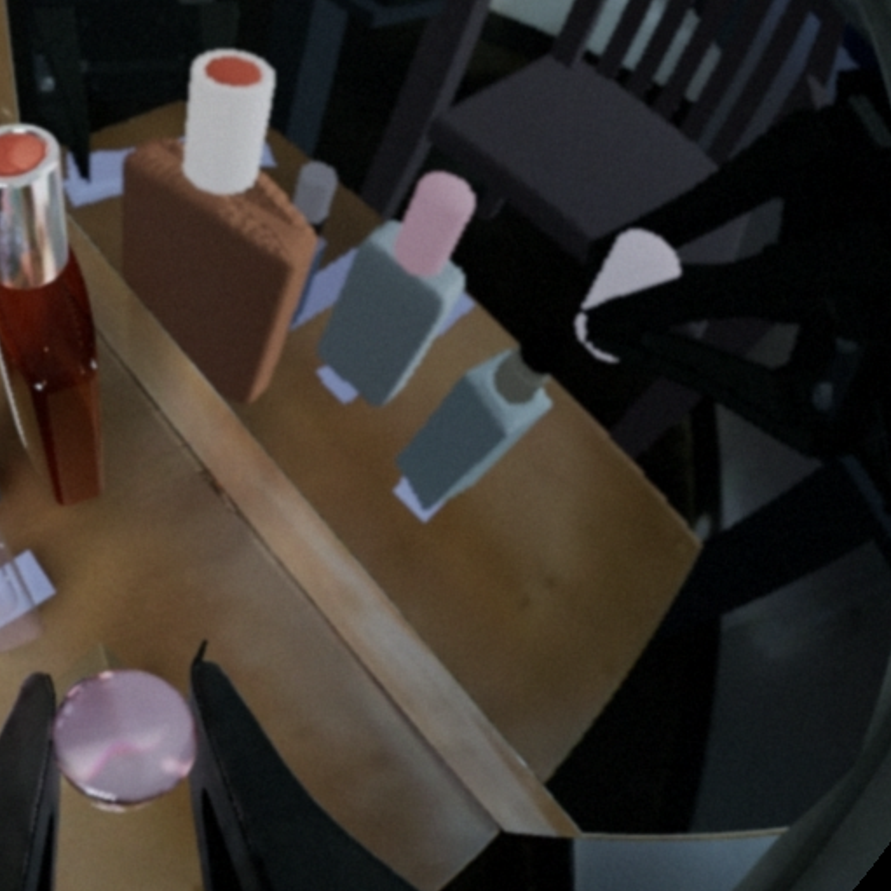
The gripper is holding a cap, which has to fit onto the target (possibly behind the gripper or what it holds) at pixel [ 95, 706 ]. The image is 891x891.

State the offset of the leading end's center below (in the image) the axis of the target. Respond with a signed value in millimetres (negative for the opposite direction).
+9.9

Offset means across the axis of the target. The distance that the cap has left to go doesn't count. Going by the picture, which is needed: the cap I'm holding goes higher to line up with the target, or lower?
higher

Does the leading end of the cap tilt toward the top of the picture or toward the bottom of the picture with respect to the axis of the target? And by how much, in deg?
9 degrees down

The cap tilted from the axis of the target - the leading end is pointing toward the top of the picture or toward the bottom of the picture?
Down

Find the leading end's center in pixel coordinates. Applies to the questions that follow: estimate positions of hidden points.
(120, 759)

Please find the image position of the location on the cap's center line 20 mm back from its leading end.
(123, 744)

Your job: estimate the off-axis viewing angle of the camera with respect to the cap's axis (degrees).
6

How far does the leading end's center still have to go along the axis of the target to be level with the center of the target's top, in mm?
Unclear when looking along the axis: about 7 to 22 mm. A side view would help.

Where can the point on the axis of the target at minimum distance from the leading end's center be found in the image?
(92, 704)

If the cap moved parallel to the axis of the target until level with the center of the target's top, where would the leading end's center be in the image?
(120, 755)

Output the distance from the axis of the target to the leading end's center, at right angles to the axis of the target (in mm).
11.0
